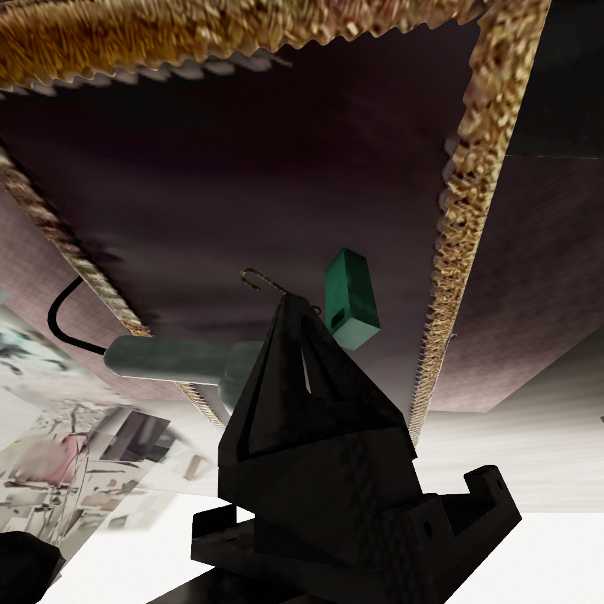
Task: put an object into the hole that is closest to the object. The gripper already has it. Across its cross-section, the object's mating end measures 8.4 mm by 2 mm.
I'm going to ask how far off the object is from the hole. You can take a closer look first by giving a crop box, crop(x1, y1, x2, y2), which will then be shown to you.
crop(270, 280, 370, 380)
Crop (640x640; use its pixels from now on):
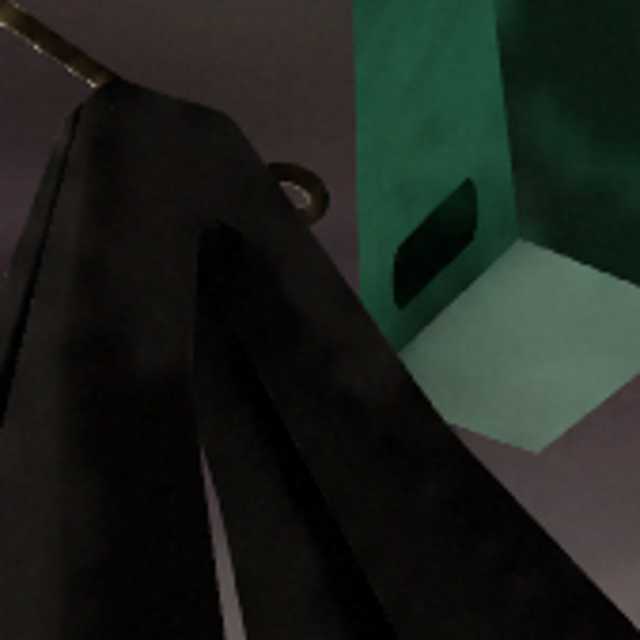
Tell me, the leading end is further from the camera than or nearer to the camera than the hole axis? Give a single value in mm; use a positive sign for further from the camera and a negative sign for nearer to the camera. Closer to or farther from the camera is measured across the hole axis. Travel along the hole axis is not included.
2
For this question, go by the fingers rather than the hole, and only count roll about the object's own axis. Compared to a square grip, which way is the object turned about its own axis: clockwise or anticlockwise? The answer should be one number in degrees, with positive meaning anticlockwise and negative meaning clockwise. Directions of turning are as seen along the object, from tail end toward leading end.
-1
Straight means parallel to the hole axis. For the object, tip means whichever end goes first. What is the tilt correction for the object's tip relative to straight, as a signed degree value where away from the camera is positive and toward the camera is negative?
-3°
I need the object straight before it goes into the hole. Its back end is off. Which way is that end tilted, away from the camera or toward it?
Toward the camera.
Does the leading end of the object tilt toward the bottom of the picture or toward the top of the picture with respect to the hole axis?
down
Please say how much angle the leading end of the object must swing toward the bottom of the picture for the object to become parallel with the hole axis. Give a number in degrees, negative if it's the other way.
-10
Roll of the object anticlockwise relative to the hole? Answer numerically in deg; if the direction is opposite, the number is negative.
-2
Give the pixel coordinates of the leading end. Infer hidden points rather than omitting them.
x=319, y=219
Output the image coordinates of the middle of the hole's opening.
x=433, y=243
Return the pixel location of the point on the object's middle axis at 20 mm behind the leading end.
x=142, y=108
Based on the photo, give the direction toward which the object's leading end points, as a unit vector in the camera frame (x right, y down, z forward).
[0.80, 0.50, 0.35]
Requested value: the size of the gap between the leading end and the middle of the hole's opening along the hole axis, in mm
11 mm
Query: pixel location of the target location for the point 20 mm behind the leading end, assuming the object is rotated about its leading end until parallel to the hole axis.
x=121, y=142
